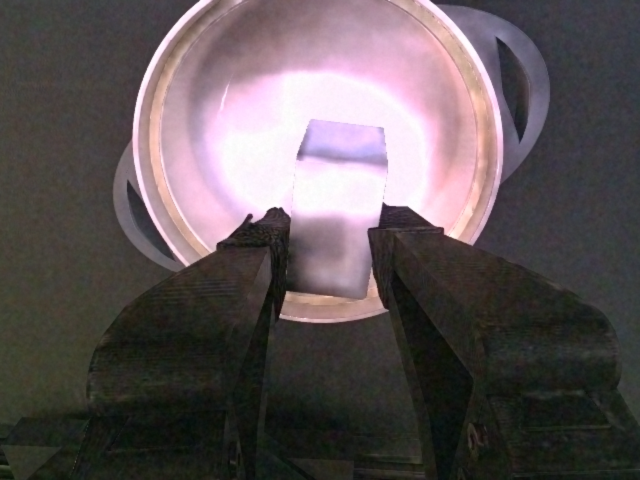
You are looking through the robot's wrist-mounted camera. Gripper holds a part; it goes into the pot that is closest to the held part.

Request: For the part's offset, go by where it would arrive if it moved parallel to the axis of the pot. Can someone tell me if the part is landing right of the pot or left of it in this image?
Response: It's landing right of it.

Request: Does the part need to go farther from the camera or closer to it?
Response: Closer to the camera, by 1.2 mm.

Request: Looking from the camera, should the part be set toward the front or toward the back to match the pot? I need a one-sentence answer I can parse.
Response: It should be set toward the front.

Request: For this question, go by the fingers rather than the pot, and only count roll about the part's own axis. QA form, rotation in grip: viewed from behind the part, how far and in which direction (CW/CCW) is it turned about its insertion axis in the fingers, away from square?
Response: 7° CW
